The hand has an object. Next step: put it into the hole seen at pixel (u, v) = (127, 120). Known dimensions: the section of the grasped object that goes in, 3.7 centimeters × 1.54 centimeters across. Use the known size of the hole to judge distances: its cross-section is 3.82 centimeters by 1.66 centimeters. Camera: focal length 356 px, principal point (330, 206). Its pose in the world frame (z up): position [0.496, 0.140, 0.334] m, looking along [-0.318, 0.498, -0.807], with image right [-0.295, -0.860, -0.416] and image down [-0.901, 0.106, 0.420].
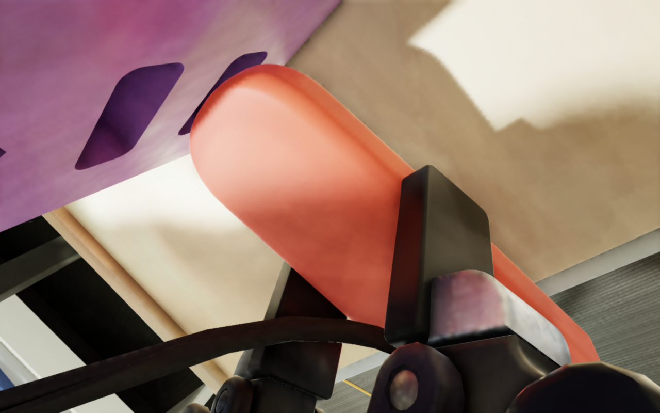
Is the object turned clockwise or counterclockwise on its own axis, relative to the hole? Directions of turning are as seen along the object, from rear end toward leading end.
Clockwise
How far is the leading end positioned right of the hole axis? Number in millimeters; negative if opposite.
18.5
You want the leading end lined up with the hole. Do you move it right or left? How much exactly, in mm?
18.5 mm left
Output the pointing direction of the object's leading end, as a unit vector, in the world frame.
[0.87, 0.45, 0.20]
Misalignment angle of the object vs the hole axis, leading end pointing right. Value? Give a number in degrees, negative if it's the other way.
-11.4
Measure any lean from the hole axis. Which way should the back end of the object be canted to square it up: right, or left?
It should be canted left.
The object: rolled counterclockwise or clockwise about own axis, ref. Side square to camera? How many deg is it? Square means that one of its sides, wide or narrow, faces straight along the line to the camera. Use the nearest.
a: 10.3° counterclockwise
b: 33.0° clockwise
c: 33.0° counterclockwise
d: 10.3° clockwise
c
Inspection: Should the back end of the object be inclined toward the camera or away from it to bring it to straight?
The back end should be inclined 5.1° toward the camera.
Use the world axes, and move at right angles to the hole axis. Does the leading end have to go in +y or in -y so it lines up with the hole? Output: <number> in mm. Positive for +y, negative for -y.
14.4
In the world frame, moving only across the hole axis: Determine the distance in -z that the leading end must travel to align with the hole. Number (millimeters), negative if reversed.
-10.6
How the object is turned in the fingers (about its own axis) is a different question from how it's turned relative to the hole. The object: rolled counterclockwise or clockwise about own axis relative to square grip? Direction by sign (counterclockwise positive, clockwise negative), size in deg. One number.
-10.6
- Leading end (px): (213, 98)
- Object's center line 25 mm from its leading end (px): (293, 171)
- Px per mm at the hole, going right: 4.5
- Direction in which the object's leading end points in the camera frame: [-0.73, -0.65, -0.22]
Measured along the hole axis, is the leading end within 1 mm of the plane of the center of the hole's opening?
No
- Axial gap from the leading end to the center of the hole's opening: 7.8 mm
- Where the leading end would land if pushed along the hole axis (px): (191, 70)
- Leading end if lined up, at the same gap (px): (149, 148)
